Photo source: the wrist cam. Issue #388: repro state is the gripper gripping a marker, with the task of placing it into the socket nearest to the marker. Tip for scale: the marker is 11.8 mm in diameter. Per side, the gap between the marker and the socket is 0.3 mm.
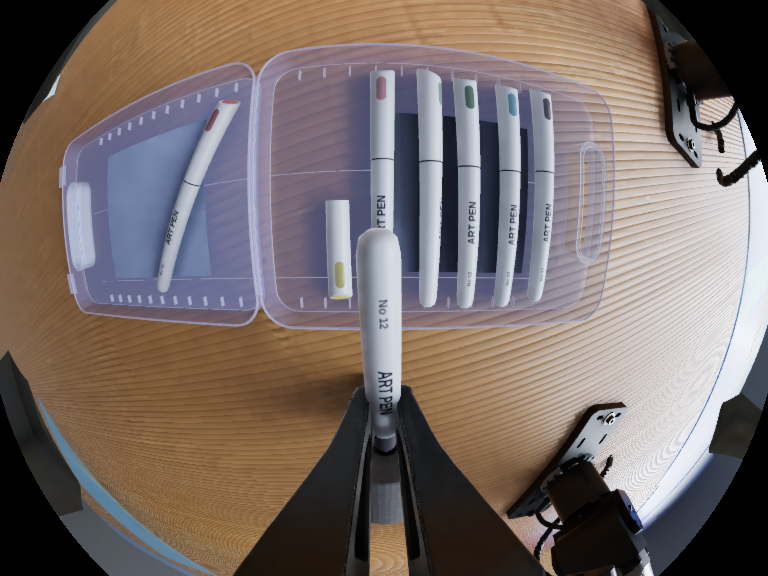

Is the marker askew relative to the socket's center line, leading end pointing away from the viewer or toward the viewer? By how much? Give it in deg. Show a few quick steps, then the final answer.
If it were straight, the marker would be seen about 39° from end-on
It's seen about 24° from end-on
Its back end leans 39 - 24 = 15° toward the viewer, so its leading end points away from the viewer
Final answer: 15° away

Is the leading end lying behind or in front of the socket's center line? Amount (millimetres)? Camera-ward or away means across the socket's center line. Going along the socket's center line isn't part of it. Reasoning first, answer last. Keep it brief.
Leading end at (385, 450), socket at (385, 445)
Gap along the axis ≈ 0.7 mm
Pushed straight in, it lands at (385, 451)
Its miss has a component of 5.5 px toward the viewer
Scale that way ≈ 1.57 px/mm
Offset = 5.5 / 1.57 = 3.5 mm
Final answer: 3.5 mm in front

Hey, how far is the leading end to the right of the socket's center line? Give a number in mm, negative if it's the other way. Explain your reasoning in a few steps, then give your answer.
Leading end at (385, 450), socket at (385, 445)
Gap along the axis ≈ 0.7 mm
Pushed straight in, it lands at (385, 451)
Its miss has a component of 0.4 px to the right
Scale that way ≈ 2.16 px/mm
Offset = 0.4 / 2.16 = 0.2 mm
Final answer: +0.2
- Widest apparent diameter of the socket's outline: 26 px
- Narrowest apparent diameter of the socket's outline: 19 px
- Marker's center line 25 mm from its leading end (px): (384, 425)
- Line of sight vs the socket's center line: 40°
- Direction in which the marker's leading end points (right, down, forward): [0.01, 0.85, 0.53]
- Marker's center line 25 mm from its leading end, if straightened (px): (385, 412)
